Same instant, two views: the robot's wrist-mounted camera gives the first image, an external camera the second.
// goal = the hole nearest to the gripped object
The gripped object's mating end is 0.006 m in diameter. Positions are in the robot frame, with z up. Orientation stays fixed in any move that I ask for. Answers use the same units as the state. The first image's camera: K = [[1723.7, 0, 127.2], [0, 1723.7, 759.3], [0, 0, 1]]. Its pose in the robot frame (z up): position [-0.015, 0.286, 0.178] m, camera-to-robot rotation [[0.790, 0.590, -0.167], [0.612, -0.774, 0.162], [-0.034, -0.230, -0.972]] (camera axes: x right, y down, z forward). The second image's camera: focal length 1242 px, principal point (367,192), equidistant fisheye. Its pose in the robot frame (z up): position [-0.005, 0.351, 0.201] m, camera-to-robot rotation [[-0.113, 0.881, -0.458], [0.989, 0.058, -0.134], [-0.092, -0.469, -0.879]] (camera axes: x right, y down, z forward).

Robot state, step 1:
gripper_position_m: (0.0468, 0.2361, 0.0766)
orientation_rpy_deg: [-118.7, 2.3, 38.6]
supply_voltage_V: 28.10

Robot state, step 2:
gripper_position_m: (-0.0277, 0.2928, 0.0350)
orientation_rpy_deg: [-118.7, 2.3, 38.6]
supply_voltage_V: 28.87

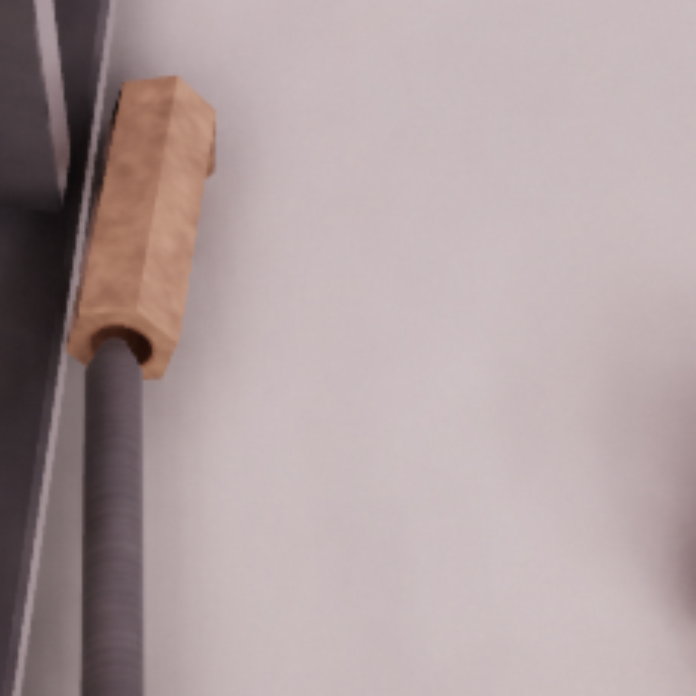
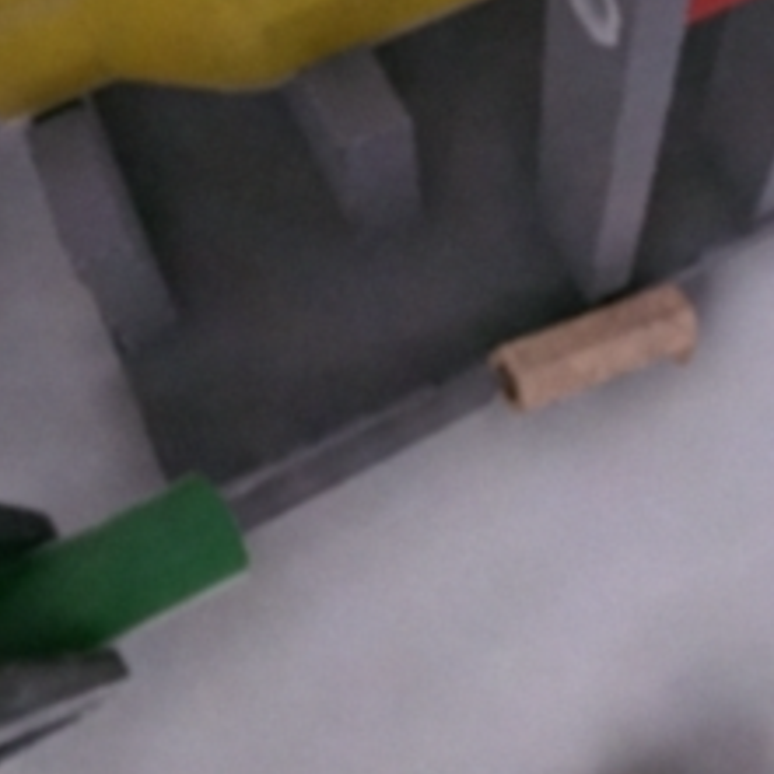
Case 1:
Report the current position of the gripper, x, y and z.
(-0.0277, 0.2928, 0.0350)

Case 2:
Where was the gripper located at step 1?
(0.0468, 0.2361, 0.0766)
